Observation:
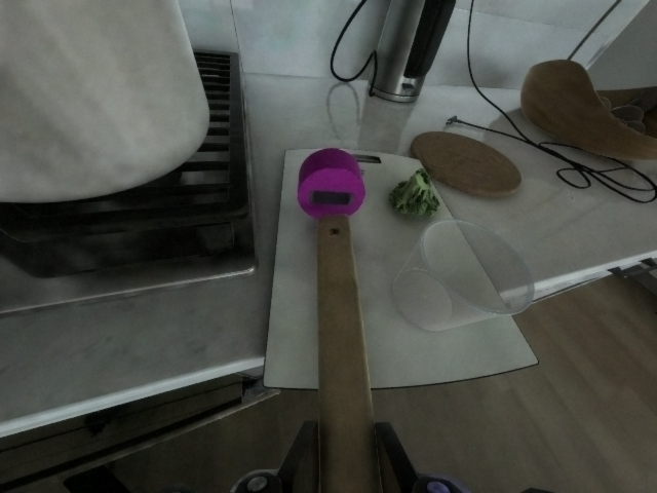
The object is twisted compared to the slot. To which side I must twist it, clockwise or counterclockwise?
Clockwise

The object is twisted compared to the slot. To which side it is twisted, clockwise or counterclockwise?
Counterclockwise

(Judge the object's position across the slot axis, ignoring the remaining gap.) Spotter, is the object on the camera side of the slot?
No

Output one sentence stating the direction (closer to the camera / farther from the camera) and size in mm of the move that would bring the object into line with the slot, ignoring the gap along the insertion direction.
Move it 7.4 mm closer to the camera.

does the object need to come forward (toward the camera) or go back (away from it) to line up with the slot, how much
forward, 7.4 mm
